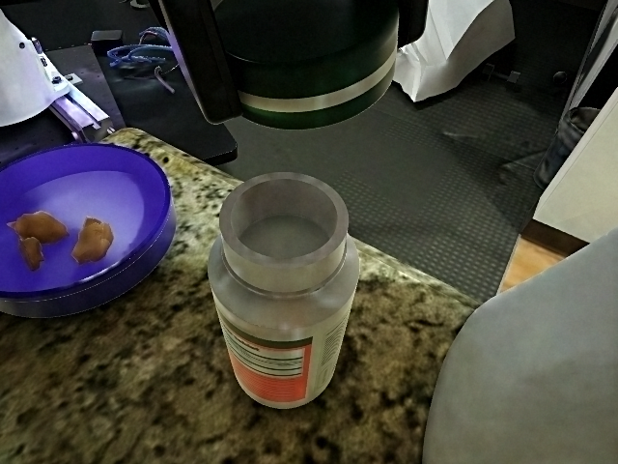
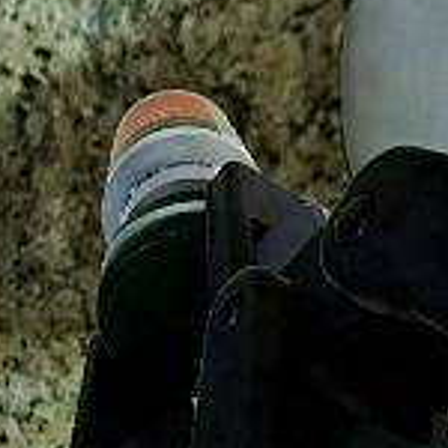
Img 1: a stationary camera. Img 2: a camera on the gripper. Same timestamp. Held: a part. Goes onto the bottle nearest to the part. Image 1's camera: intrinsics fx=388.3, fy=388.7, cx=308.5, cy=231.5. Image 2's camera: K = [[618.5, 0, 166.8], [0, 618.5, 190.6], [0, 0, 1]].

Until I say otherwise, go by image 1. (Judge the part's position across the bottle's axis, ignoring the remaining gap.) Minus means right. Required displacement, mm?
5 mm

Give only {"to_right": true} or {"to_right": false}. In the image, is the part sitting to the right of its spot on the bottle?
{"to_right": true}

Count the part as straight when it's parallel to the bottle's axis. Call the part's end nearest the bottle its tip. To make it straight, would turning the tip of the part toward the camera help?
Yes

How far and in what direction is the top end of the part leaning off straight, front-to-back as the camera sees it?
7° toward the camera

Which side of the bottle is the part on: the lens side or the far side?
the far side

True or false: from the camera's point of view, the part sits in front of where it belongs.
False

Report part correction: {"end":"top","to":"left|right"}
{"end":"top","to":"right"}

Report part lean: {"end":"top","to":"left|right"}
{"end":"top","to":"left"}
